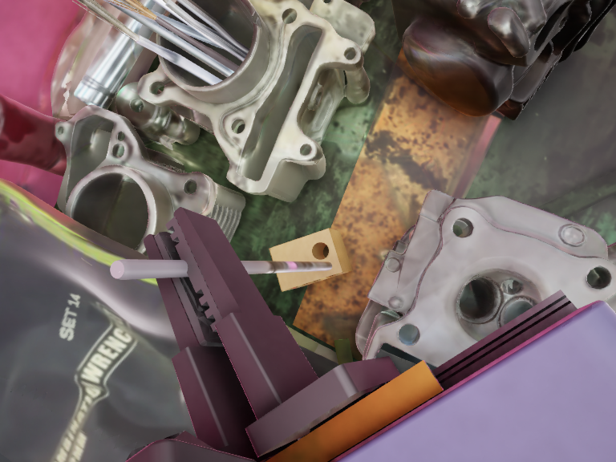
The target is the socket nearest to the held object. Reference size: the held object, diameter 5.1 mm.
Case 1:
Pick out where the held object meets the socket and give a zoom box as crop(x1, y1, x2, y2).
crop(290, 230, 390, 330)
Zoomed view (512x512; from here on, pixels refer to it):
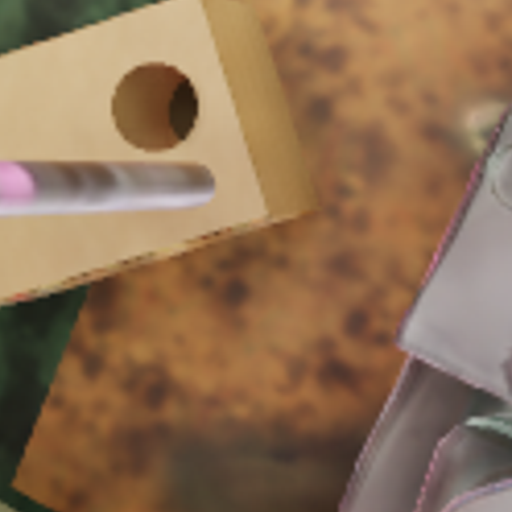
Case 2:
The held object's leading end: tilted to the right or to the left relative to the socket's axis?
right
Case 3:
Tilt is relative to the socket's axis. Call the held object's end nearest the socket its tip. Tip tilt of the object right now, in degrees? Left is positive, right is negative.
-6°
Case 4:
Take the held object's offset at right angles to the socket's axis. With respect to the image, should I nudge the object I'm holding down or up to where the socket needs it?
up
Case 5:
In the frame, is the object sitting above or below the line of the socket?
Below
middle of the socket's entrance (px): (154, 107)
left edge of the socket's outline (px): (110, 107)
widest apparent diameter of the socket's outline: 90 px
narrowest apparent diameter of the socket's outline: 87 px
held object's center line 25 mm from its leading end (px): (124, 186)
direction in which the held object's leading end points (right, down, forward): [0.34, 0.07, 0.94]
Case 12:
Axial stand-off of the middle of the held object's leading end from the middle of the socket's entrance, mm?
Unclear when looking along the axis: probably 16 to 45 mm. A look from the side would settle it.
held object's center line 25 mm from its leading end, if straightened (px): (147, 188)
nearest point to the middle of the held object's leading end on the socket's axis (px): (110, 103)
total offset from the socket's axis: 13.6 mm
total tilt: 6°
